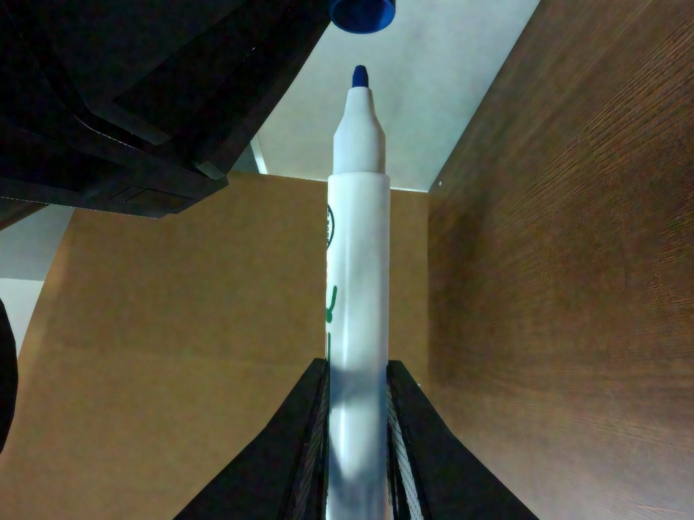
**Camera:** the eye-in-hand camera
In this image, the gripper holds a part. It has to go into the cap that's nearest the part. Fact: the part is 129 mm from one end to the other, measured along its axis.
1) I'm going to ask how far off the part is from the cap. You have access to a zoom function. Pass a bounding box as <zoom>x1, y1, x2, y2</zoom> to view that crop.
<zoom>290, 0, 500, 210</zoom>
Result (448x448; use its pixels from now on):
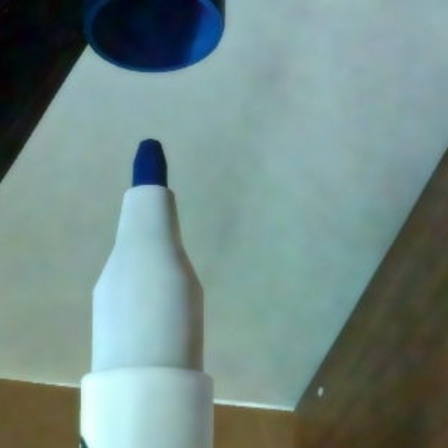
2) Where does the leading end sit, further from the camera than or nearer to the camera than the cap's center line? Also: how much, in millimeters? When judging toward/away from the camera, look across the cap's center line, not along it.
Further, 5 mm
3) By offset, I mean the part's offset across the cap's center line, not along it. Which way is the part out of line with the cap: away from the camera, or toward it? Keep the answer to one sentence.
It is out of line away from the camera.
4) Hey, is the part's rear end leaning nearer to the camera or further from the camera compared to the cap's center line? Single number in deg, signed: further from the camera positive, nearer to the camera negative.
0.2
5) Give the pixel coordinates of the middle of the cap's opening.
[153, 31]
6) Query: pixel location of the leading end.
[150, 138]
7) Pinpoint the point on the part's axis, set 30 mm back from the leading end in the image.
[146, 400]
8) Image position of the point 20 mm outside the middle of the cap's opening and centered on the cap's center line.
[149, 218]
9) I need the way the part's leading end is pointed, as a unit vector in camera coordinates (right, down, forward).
[0.01, -1.00, -0.04]
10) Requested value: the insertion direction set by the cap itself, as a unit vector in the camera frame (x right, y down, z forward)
[0.02, -1.00, -0.04]
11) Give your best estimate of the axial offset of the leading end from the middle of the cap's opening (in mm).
9 mm
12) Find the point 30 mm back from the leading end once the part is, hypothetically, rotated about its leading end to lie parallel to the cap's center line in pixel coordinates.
[144, 400]
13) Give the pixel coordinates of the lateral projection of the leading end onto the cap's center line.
[152, 116]
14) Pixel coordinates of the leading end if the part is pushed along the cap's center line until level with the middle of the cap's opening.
[151, 57]
